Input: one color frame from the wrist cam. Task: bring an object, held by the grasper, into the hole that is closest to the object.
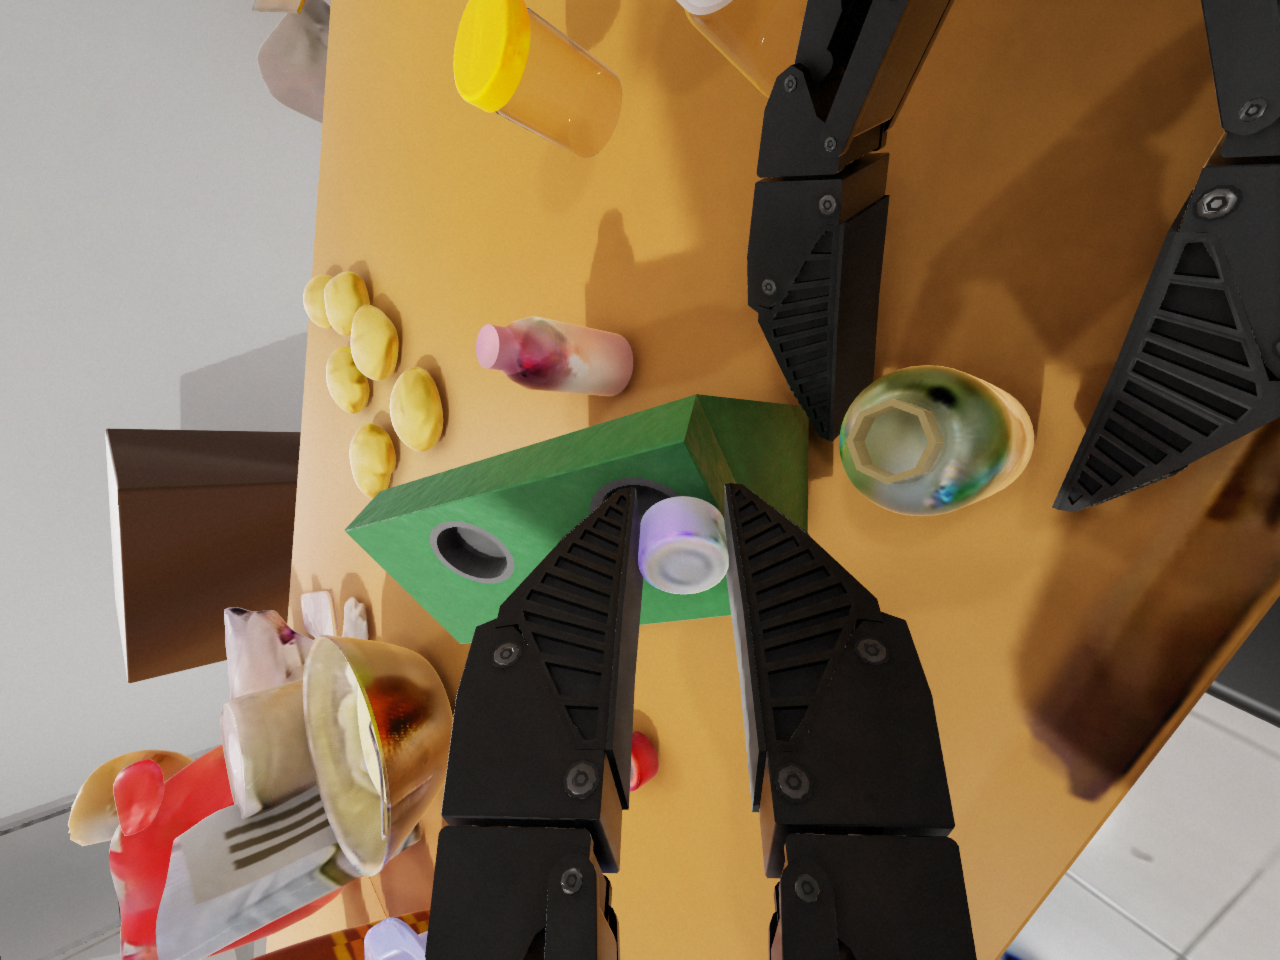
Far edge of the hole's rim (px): [635, 547]
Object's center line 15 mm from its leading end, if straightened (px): [673, 566]
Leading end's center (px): [682, 525]
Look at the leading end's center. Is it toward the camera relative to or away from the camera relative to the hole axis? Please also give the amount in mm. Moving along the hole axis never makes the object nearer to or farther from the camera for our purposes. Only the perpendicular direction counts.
Toward, 6.1 mm
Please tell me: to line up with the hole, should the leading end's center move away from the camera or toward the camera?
Away
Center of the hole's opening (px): [641, 519]
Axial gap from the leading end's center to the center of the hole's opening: 4.2 mm
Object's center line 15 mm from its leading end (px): [683, 566]
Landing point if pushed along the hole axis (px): [684, 515]
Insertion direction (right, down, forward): [0.21, -0.63, 0.75]
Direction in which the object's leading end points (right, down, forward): [0.05, -0.62, 0.78]
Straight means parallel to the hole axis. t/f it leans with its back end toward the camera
true
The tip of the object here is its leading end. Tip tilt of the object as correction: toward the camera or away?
As correction, the tip should be tilted 3° toward the camera.
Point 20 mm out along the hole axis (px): [625, 571]
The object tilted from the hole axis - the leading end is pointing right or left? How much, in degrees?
Left, 9 degrees
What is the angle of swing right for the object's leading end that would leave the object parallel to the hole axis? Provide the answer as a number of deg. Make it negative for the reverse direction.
9
